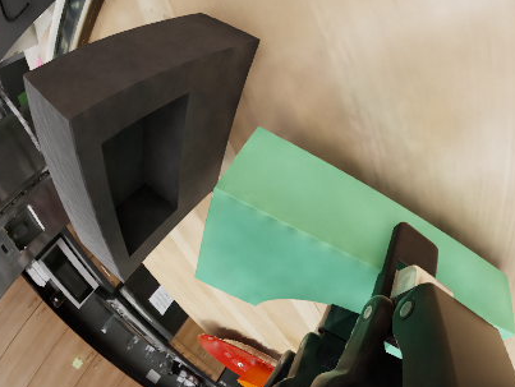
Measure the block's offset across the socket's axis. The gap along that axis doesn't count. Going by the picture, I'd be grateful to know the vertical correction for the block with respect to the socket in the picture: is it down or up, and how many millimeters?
Down, 9 mm
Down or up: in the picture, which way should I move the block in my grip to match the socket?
down
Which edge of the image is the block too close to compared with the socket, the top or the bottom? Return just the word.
top
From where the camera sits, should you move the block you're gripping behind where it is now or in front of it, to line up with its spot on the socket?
In front
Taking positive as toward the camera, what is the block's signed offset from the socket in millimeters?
-5 mm
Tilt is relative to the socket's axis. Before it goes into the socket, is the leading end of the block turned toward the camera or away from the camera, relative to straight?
toward
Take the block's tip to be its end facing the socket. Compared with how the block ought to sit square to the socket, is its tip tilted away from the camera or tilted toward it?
Toward it
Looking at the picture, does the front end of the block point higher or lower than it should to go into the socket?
lower
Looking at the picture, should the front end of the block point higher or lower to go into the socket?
higher
